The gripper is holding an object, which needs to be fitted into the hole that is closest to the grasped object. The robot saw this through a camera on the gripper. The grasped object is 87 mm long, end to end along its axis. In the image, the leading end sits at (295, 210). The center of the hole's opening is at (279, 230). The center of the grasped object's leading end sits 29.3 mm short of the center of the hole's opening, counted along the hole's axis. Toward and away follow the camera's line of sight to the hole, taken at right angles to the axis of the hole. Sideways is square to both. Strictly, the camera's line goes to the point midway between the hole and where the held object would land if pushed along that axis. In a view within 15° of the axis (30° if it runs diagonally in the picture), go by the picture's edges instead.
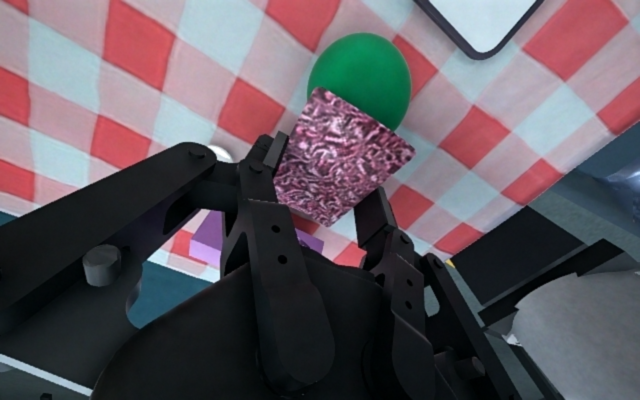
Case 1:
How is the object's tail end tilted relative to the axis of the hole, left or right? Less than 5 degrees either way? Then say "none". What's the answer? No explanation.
none
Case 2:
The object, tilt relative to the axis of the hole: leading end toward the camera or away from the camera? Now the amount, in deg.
away, 0.2 degrees
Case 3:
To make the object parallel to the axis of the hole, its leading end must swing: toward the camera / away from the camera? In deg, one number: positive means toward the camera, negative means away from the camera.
0.2
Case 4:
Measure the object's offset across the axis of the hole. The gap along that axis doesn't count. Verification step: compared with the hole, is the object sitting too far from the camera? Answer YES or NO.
YES
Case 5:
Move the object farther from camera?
No
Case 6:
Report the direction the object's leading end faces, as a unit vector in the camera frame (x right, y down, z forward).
[-0.47, 0.51, 0.72]
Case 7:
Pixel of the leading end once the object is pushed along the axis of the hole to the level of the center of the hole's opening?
(282, 227)
